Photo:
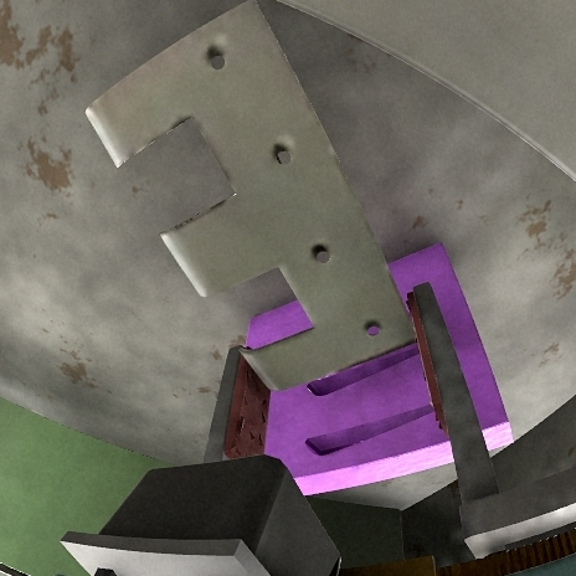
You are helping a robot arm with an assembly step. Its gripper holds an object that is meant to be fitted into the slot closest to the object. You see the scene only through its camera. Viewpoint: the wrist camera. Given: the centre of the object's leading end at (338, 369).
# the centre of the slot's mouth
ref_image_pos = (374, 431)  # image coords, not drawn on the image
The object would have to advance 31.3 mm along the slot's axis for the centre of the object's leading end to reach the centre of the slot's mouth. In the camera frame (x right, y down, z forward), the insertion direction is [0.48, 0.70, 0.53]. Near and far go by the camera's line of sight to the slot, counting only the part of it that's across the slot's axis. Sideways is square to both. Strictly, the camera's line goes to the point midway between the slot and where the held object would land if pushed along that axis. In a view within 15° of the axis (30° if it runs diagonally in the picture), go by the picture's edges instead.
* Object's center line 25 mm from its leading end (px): (301, 306)
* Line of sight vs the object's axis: 52°
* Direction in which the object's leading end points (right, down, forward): [0.44, 0.80, 0.41]
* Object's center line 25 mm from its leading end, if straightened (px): (297, 317)
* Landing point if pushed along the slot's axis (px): (376, 417)
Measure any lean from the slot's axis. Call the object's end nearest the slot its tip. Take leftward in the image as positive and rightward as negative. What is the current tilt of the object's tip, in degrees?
6°
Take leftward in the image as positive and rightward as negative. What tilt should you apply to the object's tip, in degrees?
-6°
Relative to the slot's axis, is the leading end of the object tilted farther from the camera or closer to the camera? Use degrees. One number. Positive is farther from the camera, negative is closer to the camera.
-7
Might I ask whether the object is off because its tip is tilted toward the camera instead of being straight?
Yes
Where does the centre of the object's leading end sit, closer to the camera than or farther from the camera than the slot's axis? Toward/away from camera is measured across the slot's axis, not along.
Farther
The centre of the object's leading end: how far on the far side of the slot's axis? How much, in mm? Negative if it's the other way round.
5
